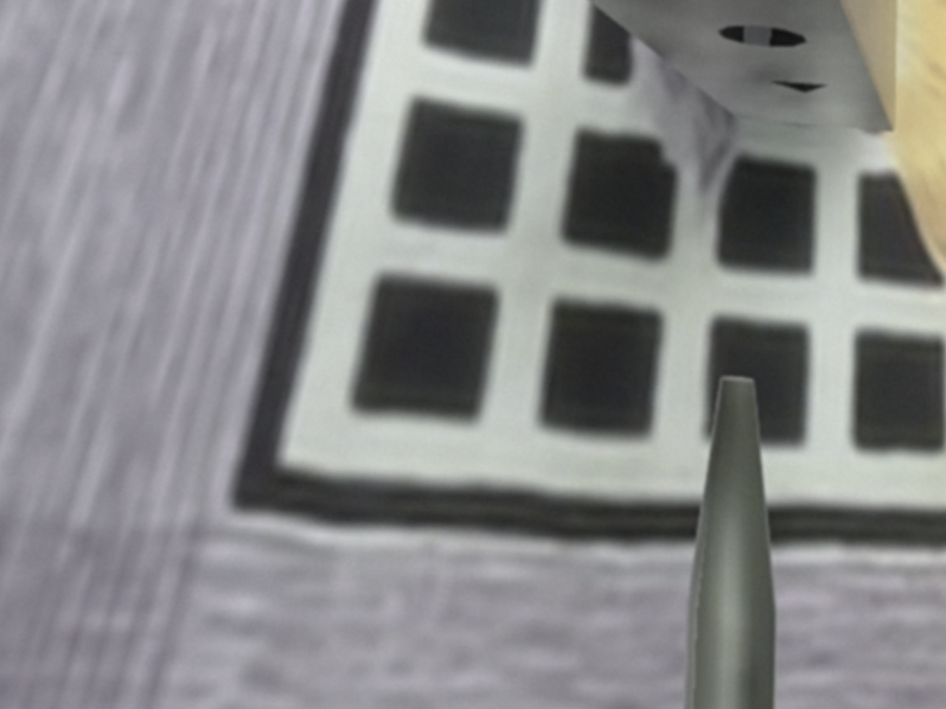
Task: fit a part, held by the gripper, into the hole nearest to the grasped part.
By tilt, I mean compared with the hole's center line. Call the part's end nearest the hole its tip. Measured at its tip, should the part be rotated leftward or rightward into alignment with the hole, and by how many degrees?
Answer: Rightward, 2.0°
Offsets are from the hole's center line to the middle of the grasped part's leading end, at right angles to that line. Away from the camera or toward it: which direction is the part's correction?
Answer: Toward the camera.
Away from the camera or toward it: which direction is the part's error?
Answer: Away from the camera.
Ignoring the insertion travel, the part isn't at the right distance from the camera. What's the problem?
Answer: It's too far from the camera.
